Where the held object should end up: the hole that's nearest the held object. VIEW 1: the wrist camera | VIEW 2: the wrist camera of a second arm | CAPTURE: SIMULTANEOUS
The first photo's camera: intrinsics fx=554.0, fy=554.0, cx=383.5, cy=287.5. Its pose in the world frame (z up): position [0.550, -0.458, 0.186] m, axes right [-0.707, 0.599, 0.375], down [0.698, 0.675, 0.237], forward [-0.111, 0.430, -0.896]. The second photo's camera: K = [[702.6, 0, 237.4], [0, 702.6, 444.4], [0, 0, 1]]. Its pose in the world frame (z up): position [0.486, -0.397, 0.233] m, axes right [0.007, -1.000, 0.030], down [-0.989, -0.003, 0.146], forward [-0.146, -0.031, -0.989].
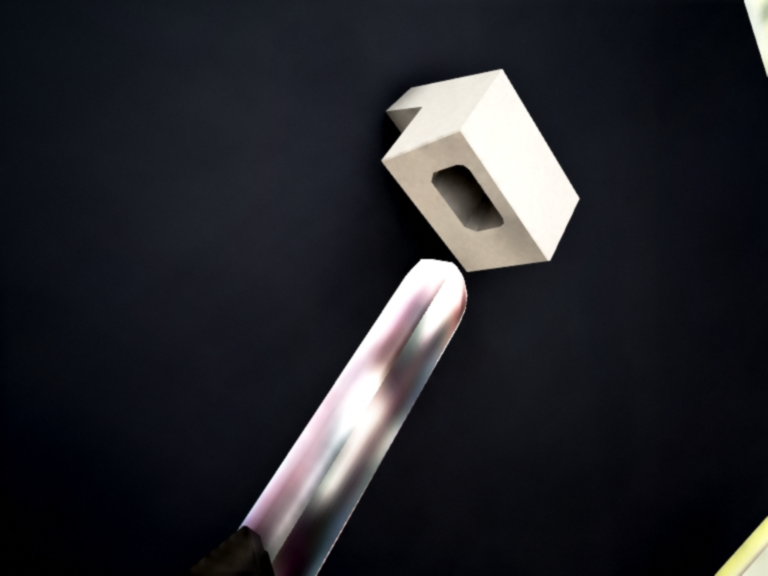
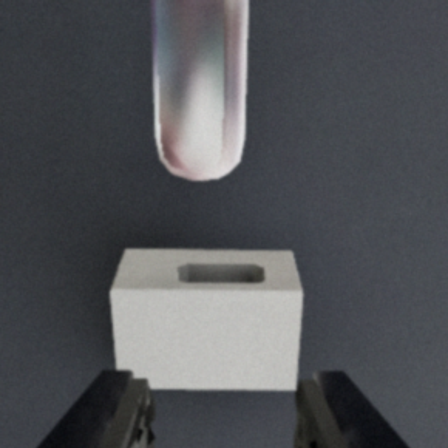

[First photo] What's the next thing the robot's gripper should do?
Roll the held object 20° anticlockwise, as seen from its rear end. Shift the held object 5.7 mm to the left. Then slide it straight in.

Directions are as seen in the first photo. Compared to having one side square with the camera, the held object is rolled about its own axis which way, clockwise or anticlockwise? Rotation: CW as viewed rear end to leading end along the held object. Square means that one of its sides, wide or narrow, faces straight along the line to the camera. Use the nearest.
Anticlockwise
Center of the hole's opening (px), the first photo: (466, 200)
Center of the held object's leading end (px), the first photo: (449, 273)
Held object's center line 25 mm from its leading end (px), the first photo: (398, 355)
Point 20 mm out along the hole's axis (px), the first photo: (433, 253)
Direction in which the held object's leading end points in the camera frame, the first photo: [0.50, -0.73, 0.47]
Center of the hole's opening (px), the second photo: (220, 273)
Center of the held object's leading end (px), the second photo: (200, 177)
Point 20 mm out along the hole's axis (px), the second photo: (221, 187)
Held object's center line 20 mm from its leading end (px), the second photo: (199, 75)
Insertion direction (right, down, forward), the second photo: [-0.02, 0.83, 0.55]
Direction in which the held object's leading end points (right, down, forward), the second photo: [-0.03, 0.84, 0.54]
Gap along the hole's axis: 22.8 mm
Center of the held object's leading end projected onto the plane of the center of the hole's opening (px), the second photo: (201, 277)
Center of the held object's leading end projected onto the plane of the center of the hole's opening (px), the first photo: (486, 210)

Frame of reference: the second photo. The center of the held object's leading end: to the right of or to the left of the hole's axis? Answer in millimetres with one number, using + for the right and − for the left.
-4.8

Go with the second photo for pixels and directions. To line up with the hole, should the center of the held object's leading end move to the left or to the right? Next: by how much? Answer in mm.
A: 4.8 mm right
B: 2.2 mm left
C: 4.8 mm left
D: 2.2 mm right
A
